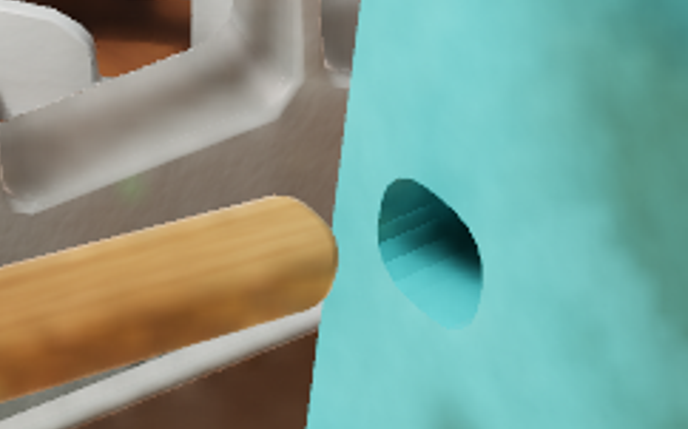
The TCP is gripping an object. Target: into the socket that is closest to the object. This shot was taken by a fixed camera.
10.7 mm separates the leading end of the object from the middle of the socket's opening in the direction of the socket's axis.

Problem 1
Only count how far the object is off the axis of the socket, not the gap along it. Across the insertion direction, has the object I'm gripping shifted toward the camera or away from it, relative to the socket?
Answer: It has shifted toward the camera.
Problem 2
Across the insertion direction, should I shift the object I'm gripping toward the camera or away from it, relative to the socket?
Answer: I should shift it away from the camera.
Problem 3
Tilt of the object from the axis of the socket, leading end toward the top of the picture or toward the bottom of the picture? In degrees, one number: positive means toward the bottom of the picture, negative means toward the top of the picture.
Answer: 6
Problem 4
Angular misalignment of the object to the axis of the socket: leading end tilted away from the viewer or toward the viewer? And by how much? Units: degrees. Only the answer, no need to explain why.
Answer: Away, 7 degrees
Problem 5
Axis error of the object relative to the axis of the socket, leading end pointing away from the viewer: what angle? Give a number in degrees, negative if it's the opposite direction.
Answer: 7
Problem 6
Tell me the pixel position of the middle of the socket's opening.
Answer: [429, 253]
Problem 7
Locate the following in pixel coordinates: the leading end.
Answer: [307, 248]
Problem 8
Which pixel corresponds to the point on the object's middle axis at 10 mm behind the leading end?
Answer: [189, 281]
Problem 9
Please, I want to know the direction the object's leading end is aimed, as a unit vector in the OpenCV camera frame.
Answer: [0.79, -0.20, 0.58]
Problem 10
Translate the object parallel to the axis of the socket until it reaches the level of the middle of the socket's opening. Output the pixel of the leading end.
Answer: [433, 193]
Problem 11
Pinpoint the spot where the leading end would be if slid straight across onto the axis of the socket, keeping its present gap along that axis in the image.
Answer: [304, 309]
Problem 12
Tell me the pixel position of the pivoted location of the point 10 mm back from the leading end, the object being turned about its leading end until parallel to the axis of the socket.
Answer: [185, 301]
